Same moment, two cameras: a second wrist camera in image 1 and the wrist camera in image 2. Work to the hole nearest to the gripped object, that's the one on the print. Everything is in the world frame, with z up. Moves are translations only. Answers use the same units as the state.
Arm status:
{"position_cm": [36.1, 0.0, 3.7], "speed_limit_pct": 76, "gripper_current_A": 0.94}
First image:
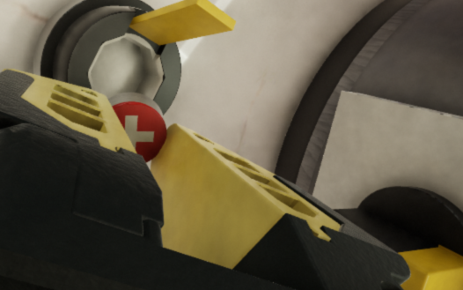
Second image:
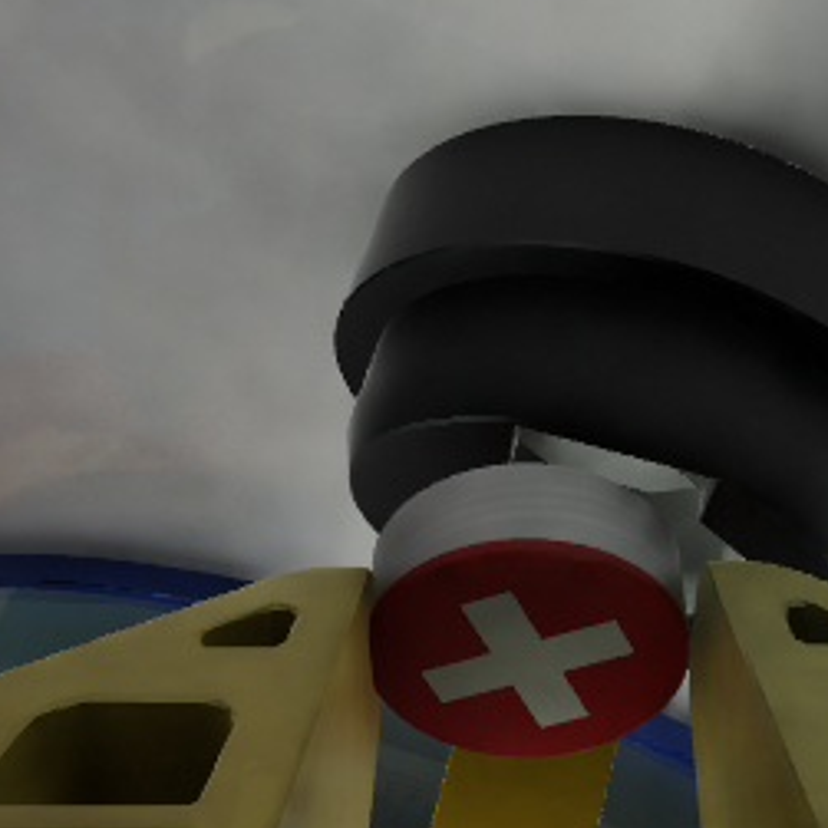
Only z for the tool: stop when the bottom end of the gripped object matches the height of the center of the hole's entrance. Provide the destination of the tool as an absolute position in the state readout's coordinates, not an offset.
[36.1, 0.0, 2.9]
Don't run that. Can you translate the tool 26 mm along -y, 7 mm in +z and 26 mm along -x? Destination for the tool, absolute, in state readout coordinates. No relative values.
[33.5, -2.6, 4.4]
